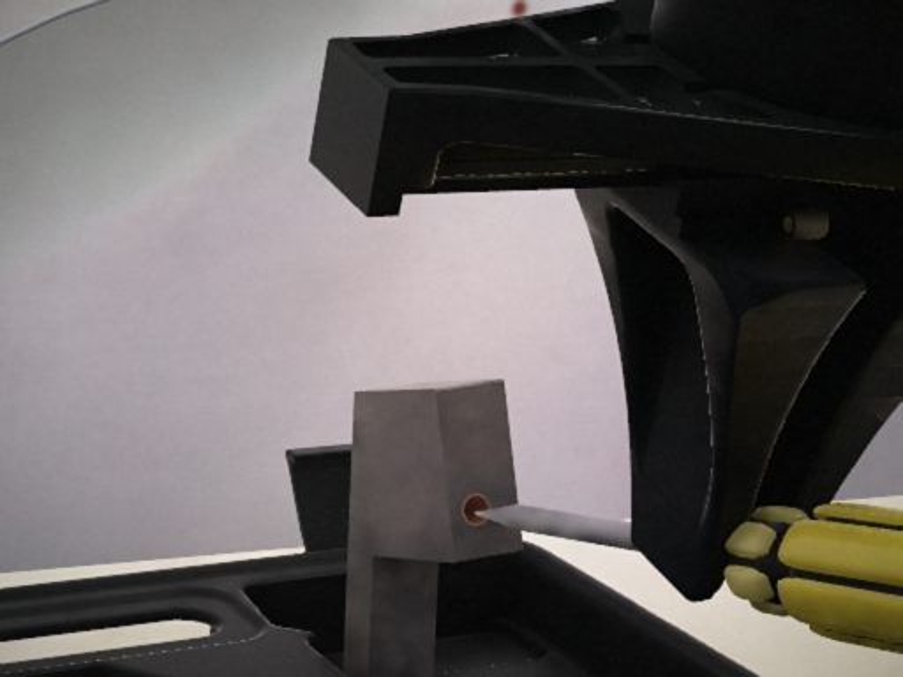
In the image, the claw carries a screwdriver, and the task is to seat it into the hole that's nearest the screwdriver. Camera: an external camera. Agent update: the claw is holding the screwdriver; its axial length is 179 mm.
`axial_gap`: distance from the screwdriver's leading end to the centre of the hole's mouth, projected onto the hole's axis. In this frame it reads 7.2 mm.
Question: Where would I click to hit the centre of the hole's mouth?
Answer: x=476, y=509

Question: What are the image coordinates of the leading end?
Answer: x=486, y=512

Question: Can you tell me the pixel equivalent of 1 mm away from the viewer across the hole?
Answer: 4.3

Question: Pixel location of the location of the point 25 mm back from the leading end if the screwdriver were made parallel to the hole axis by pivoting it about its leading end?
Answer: x=553, y=515

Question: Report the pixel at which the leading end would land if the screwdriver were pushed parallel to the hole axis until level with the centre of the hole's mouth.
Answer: x=468, y=511

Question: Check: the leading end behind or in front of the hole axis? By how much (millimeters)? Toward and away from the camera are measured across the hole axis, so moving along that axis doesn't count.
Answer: 1.9 mm in front

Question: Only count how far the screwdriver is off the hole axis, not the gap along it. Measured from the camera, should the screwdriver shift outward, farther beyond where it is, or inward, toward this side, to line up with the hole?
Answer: Outward

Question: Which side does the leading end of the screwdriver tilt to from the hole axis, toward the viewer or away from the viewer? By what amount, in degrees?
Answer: 0°

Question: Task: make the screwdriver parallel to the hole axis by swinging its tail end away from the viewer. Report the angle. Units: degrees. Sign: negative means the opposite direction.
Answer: 0

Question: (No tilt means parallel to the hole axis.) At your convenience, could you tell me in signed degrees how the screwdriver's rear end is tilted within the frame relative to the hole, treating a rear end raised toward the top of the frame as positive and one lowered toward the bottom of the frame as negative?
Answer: -3°

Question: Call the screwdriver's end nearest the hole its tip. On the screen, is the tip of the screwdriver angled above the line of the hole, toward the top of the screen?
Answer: Yes
